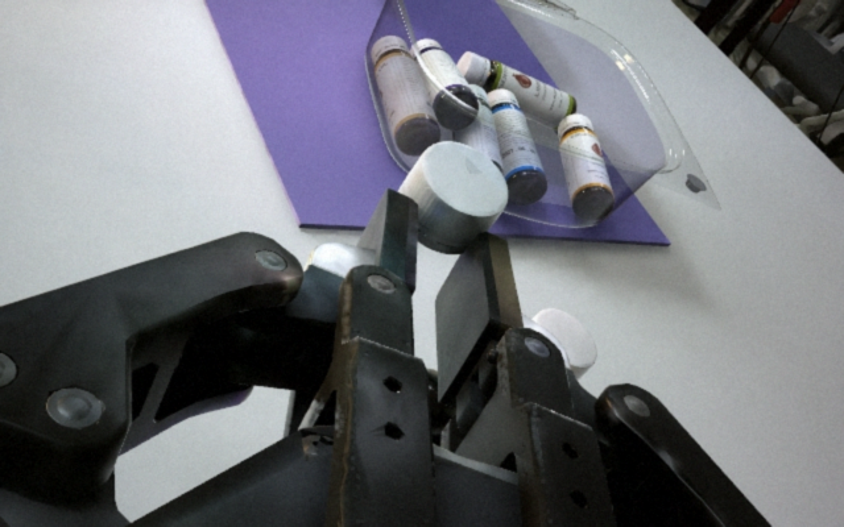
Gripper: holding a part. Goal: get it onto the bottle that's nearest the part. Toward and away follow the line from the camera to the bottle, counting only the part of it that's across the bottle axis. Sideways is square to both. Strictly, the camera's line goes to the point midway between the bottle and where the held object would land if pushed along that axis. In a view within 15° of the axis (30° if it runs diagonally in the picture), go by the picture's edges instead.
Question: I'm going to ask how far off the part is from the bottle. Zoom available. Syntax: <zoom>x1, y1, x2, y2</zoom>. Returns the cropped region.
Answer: <zoom>90, 30, 520, 460</zoom>
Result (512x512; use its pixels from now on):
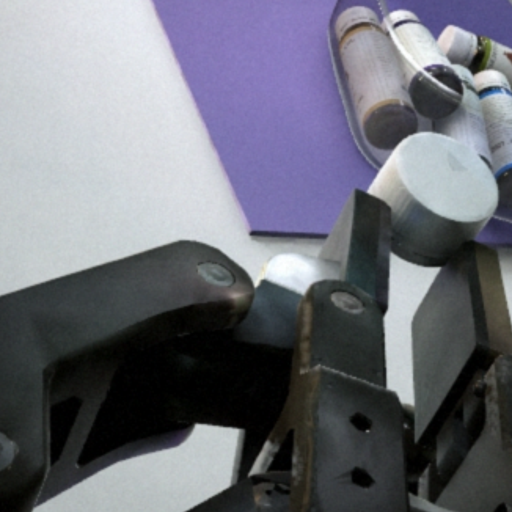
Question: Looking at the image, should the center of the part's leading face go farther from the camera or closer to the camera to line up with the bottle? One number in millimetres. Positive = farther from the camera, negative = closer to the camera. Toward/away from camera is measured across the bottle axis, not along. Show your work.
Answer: Leading end at (415,221), bottle at (411,434)
Gap along the axis ≈ 38.8 mm
Pushed straight on, it lands at (326,346)
Its miss has a component of 16.2 px farther from the camera
Scale that way ≈ 3.26 px/mm
Offset = 16.2 / 3.26 = 5.0 mm
Answer: -5.0
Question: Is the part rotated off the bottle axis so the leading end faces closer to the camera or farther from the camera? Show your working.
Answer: If it were straight, the part would be seen about 57° from end-on
It's seen about 47° from end-on
Its upper end leans 57 - 47 = 10° closer to the camera, so its leading end points farther from the camera
Answer: Farther
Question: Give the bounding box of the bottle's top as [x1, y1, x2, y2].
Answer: [377, 402, 445, 468]
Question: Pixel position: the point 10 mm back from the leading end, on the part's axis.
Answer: (439,188)
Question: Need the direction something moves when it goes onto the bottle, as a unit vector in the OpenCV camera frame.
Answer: [-0.47, 0.65, 0.60]
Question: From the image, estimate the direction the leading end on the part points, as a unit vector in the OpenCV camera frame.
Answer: [-0.42, 0.56, 0.72]
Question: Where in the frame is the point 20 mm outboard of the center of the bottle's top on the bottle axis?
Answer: (461,378)
